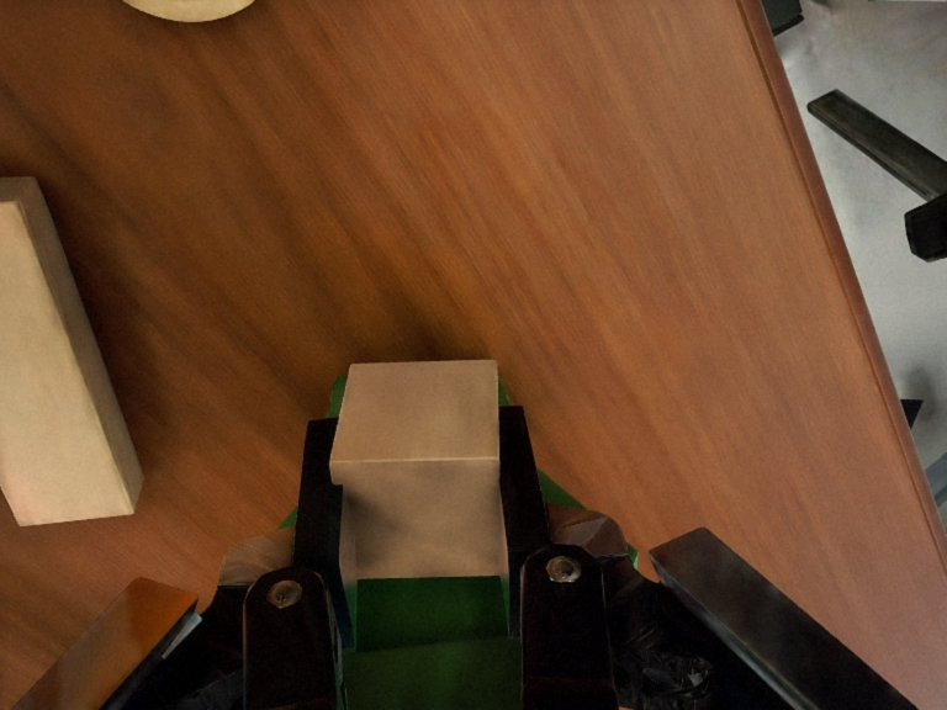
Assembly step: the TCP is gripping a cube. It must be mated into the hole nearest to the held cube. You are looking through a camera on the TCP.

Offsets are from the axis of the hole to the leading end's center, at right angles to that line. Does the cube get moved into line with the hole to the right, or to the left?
left
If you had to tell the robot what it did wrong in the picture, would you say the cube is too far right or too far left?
I'd say it's too far right.
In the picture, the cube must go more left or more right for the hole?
More left
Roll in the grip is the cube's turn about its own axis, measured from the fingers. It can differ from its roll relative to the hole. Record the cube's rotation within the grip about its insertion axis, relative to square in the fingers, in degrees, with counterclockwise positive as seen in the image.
-5.2°
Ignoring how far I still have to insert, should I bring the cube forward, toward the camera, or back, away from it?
I should bring it forward.
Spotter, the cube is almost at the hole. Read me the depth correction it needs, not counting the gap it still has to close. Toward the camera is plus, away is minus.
+3.8 mm
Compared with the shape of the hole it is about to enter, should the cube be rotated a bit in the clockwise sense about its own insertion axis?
No
